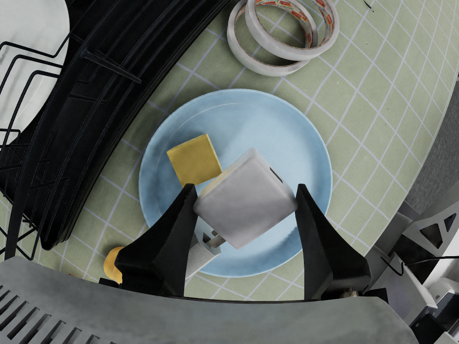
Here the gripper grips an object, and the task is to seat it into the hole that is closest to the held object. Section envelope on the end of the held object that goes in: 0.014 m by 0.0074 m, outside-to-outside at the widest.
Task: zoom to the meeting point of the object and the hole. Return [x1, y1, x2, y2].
[160, 180, 260, 280]
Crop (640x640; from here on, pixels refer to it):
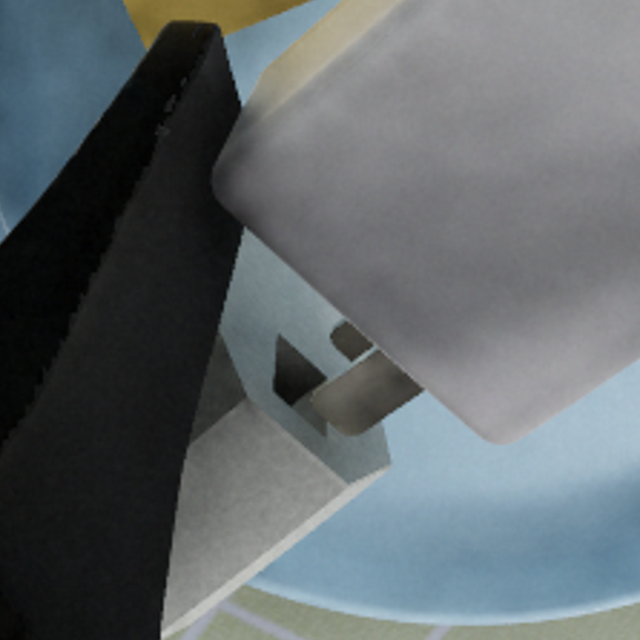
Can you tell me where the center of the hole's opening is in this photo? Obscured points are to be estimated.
(301, 383)
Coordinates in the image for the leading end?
(337, 385)
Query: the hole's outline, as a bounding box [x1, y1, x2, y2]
[272, 331, 326, 438]
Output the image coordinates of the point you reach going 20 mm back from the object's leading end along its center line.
(463, 294)
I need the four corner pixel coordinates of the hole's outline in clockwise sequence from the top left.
(277, 331), (326, 376), (326, 438), (272, 391)
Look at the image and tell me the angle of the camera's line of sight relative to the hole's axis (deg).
70
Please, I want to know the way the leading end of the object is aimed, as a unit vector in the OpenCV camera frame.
[-0.72, 0.62, 0.31]
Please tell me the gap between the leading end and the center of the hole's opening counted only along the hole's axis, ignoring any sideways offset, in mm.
4
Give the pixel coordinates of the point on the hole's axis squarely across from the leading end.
(325, 362)
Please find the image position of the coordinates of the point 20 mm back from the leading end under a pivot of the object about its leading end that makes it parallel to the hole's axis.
(465, 276)
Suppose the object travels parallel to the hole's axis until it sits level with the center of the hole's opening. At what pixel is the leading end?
(312, 406)
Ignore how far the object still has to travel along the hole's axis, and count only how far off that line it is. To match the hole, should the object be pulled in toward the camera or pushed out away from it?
Pushed out
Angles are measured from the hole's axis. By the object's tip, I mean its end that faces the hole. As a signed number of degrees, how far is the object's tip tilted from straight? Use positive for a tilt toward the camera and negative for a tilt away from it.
-13°
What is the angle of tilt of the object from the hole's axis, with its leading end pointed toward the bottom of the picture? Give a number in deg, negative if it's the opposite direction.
-4
